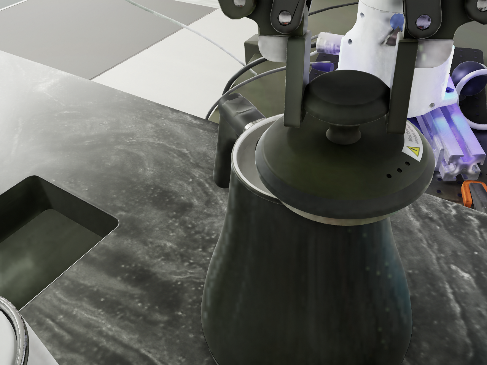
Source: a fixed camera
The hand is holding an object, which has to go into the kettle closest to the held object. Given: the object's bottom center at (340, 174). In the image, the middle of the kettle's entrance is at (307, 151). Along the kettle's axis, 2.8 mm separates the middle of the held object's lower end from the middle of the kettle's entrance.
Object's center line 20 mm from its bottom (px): (342, 140)
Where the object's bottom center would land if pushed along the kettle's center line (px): (339, 178)
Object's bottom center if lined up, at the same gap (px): (307, 147)
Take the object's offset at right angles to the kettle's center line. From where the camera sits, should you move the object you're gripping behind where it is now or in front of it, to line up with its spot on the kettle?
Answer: Behind
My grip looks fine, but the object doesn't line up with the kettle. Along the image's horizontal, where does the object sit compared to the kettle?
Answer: To the right of it.
